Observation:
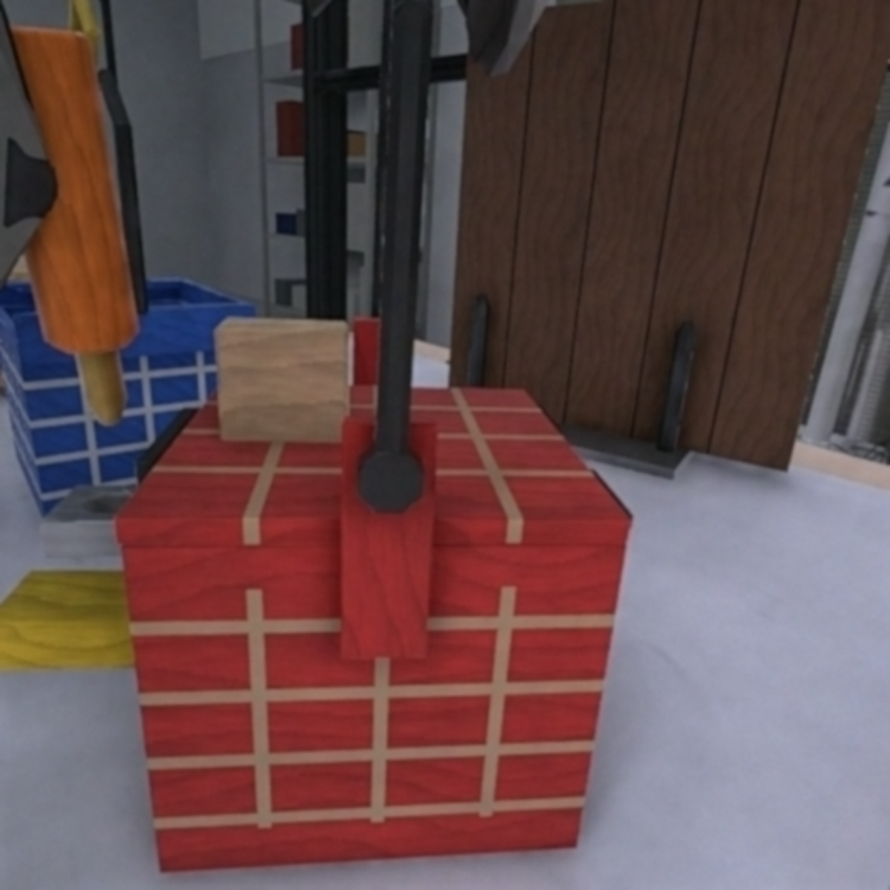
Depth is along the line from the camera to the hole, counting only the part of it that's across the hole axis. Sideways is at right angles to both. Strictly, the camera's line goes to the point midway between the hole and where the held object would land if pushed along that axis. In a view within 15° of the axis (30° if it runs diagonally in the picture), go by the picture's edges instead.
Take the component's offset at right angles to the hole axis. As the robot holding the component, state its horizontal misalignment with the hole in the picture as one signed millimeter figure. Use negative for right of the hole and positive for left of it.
-1.7 mm
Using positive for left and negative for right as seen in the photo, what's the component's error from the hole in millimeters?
-1.7 mm
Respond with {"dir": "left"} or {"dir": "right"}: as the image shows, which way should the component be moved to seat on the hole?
{"dir": "left"}
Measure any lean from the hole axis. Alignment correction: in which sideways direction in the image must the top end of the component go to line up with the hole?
Right
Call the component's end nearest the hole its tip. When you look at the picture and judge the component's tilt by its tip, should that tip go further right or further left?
The tip should go further left.
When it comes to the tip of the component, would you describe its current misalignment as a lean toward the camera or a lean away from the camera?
Away
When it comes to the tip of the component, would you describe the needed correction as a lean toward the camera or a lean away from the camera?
Toward
